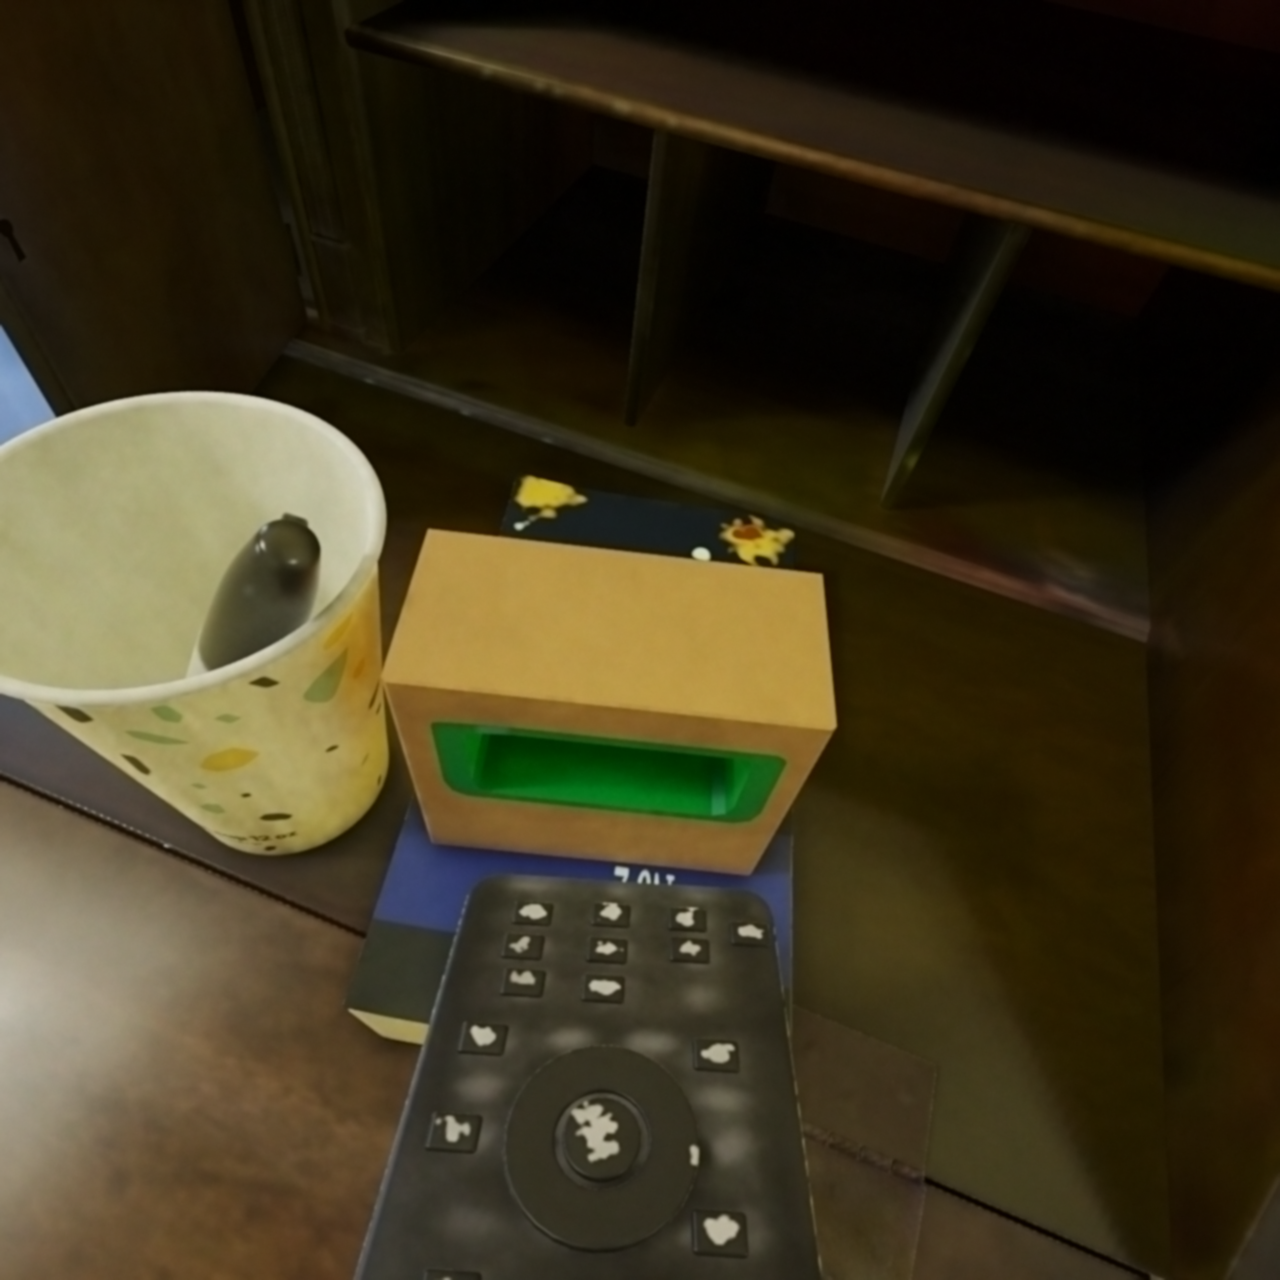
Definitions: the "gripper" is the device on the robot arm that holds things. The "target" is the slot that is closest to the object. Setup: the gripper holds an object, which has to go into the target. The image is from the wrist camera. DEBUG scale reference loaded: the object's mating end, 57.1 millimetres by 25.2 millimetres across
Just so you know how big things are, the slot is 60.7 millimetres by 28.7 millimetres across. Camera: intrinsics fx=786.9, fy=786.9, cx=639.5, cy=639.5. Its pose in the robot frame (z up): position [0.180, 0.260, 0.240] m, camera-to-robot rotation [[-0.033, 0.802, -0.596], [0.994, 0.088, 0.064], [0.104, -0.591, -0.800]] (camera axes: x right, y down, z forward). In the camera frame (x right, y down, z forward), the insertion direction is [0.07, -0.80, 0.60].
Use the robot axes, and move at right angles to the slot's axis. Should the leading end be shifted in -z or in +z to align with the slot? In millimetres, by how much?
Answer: 0.0 mm
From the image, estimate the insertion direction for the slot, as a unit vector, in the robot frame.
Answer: [-1.00, 0.04, 0.00]
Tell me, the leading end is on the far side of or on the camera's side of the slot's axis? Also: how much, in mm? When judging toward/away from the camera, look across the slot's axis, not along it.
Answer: 0.2 mm to the far side
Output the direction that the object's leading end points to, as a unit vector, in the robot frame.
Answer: [-0.91, 0.05, -0.40]
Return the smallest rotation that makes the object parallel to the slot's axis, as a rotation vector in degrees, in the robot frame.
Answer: [1, 24, 1]
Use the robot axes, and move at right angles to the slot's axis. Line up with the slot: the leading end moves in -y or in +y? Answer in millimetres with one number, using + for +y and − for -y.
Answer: -5.7
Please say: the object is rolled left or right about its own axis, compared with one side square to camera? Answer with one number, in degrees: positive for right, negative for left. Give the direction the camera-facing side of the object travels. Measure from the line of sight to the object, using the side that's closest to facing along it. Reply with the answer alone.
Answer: -1.0
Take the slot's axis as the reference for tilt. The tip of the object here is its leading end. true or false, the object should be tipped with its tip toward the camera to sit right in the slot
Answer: true
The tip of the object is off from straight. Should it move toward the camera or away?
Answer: toward
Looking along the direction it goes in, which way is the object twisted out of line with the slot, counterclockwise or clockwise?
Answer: It's twisted 3.9° counterclockwise out of line.
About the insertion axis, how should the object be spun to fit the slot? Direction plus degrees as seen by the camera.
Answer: CW 3.9°
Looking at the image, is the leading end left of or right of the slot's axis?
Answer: right
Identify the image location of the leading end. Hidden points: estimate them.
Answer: (619, 920)
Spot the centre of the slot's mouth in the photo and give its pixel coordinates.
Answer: (605, 776)
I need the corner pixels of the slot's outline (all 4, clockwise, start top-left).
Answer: (463, 729), (754, 760), (729, 817), (473, 790)
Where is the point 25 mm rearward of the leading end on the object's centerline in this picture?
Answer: (610, 1037)
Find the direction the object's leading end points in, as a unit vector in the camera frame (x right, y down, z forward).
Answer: [0.04, -0.49, 0.87]
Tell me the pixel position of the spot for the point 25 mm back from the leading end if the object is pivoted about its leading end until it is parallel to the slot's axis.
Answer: (607, 1060)
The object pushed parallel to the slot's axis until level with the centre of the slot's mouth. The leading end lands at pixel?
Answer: (631, 779)
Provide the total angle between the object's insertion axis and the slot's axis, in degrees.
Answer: 23.8
